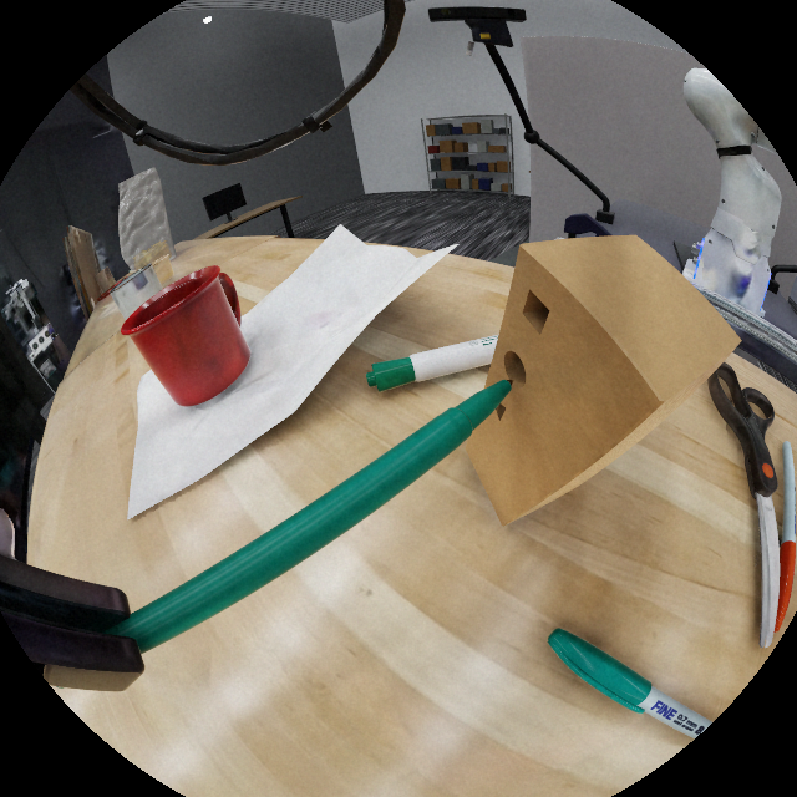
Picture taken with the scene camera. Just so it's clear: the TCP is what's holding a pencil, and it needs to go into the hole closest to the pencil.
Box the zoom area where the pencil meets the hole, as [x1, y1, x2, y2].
[370, 310, 530, 470]
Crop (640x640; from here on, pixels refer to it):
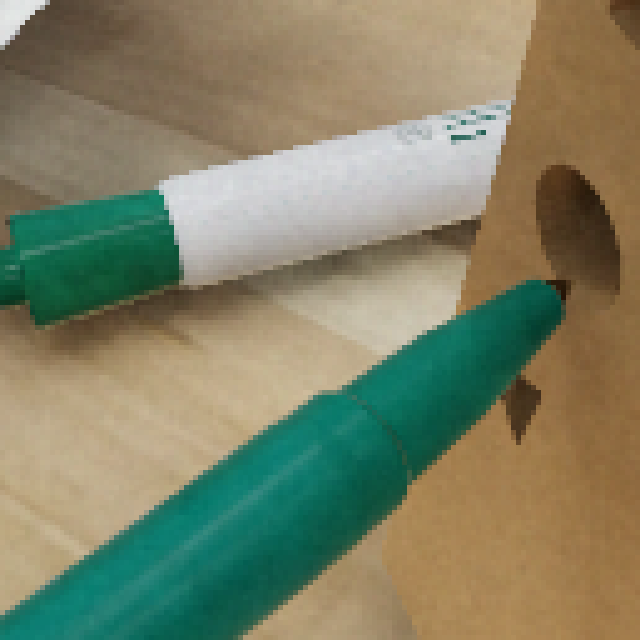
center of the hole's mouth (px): (576, 238)
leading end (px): (570, 279)
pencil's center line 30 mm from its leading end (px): (248, 535)
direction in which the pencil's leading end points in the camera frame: [0.77, -0.49, 0.42]
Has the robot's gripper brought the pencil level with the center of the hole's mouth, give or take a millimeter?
yes
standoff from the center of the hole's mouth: 0.2 mm
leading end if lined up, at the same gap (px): (574, 239)
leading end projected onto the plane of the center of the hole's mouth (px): (572, 278)
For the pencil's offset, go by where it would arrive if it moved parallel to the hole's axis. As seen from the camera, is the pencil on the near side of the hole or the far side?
far
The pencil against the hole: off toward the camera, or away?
away
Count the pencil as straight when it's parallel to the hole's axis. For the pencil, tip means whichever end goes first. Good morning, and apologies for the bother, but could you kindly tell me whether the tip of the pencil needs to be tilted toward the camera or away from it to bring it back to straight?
Toward
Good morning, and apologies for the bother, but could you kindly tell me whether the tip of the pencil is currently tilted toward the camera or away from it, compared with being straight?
Away
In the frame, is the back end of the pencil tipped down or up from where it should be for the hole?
down
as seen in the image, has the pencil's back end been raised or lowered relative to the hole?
it's been lowered.
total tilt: 21.7 degrees
